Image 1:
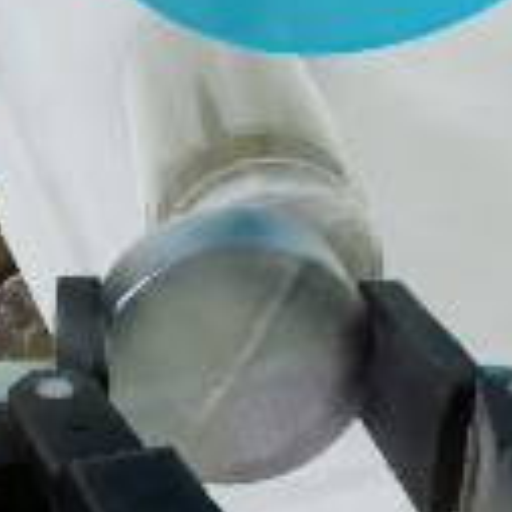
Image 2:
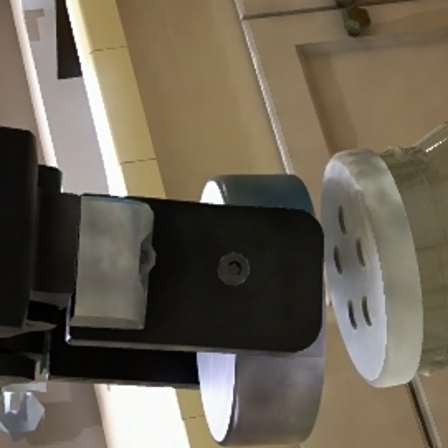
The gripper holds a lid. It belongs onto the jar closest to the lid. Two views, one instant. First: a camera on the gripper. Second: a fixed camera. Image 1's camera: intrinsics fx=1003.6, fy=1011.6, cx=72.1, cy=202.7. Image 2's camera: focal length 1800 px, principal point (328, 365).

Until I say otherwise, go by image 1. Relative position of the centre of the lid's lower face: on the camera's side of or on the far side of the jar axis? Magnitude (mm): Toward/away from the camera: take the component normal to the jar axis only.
0.0 mm
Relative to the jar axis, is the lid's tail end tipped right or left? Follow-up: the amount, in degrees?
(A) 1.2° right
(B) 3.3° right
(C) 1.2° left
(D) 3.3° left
B
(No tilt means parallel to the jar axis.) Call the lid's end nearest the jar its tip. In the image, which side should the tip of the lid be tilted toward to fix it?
Right
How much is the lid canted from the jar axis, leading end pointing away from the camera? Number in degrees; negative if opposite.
7.8
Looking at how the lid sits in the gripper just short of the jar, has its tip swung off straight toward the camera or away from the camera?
Its tip has swung 7.8° away from the camera.
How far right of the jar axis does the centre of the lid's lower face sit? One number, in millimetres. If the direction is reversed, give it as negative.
-10.5
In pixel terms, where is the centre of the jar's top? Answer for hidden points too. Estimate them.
(274, 284)
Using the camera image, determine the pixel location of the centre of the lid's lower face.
(221, 326)
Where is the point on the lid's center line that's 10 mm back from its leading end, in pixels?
(231, 358)
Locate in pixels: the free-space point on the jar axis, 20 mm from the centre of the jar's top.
(297, 359)
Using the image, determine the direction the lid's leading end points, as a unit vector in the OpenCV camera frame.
[-0.02, -0.38, 0.92]
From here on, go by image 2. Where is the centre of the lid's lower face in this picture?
(297, 309)
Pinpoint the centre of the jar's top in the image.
(351, 271)
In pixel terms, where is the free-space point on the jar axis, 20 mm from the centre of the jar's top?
(231, 292)
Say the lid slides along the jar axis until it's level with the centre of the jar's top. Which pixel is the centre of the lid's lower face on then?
(343, 301)
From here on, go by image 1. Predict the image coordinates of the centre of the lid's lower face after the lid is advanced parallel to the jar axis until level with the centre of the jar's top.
(215, 299)
